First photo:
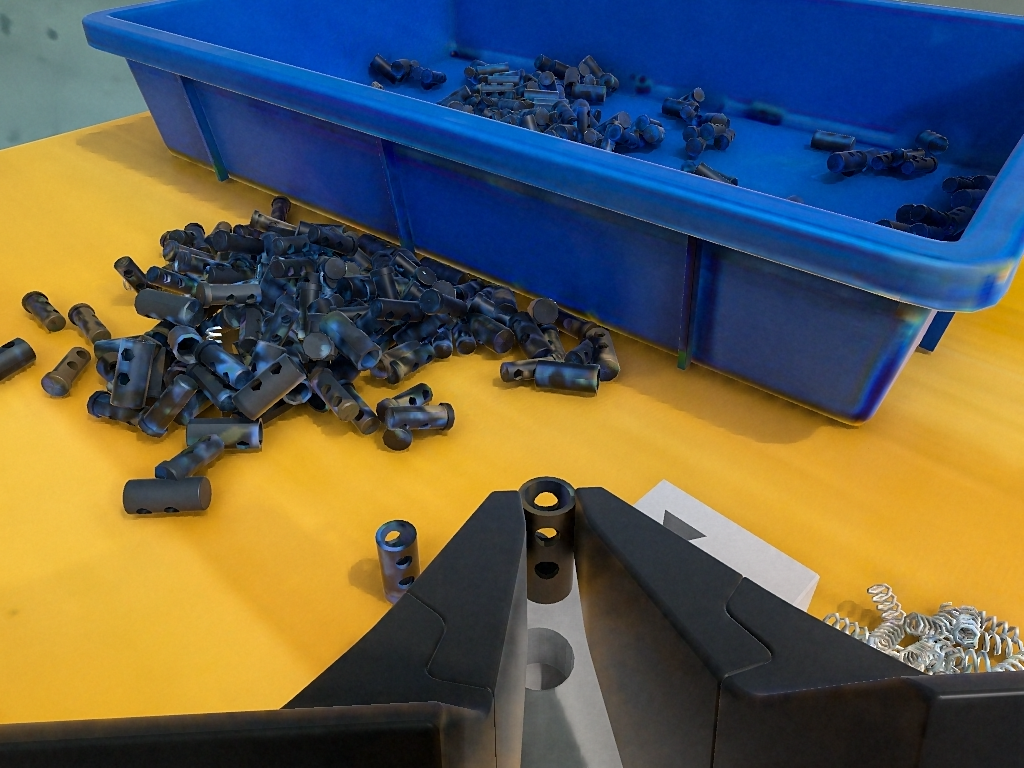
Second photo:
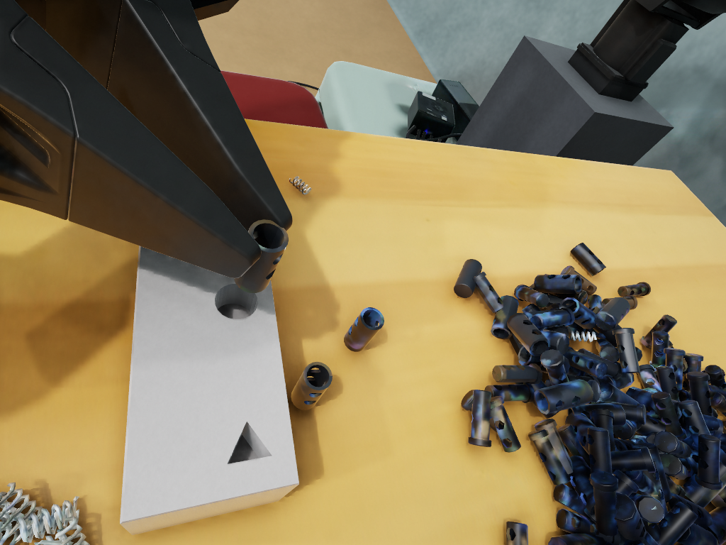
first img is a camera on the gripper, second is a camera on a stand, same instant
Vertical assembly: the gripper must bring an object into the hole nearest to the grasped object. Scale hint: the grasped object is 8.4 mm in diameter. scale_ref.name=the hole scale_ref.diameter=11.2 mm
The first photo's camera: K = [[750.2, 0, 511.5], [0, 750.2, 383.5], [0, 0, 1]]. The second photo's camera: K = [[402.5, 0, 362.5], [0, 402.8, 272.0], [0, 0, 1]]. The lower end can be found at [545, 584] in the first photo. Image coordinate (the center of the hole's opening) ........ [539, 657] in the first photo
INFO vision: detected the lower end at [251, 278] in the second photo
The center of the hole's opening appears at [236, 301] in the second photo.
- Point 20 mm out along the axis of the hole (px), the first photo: [541, 581]
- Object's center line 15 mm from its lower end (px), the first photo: [546, 511]
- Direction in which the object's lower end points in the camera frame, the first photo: [0.01, 0.84, 0.54]
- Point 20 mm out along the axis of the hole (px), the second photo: [245, 257]
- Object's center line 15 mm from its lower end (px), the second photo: [265, 243]
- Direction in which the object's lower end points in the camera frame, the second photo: [-0.41, 0.51, 0.75]
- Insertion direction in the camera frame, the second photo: [-0.34, 0.57, 0.75]
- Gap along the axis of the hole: 15 mm
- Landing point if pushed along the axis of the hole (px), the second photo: [244, 309]
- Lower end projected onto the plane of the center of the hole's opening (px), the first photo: [543, 640]

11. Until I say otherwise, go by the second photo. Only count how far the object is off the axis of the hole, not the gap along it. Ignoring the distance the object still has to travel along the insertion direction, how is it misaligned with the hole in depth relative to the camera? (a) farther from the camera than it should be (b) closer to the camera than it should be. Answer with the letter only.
b

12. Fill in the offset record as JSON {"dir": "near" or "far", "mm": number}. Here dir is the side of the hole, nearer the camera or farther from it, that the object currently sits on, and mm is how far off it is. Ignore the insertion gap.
{"dir": "near", "mm": 2}

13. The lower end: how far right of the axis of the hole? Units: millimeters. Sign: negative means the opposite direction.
2

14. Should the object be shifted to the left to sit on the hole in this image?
Yes

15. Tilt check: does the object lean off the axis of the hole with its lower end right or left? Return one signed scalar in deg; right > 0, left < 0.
-5

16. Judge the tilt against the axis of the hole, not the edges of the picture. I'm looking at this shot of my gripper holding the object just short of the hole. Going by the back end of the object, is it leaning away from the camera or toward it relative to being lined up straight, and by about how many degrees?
Toward the camera, 3°

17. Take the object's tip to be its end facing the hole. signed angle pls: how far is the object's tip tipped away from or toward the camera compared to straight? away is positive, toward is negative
+3°

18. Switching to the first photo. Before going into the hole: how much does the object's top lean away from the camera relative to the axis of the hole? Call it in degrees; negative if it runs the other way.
6

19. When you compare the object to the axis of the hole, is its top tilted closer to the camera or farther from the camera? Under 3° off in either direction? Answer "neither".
Farther
